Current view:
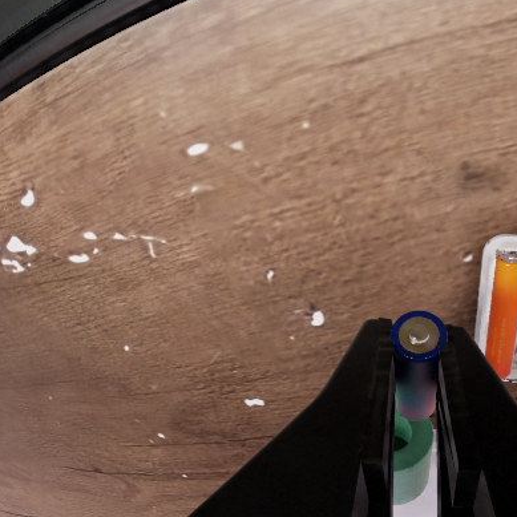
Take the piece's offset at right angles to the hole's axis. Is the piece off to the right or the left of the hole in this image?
The right
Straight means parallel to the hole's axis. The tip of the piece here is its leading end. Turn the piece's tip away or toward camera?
toward
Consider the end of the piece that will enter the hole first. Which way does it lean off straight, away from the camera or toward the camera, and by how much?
Away from the camera, 9.8°
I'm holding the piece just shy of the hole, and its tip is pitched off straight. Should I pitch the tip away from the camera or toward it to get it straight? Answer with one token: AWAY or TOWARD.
TOWARD
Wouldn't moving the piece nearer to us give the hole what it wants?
Yes
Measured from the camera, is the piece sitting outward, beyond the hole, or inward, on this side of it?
Outward
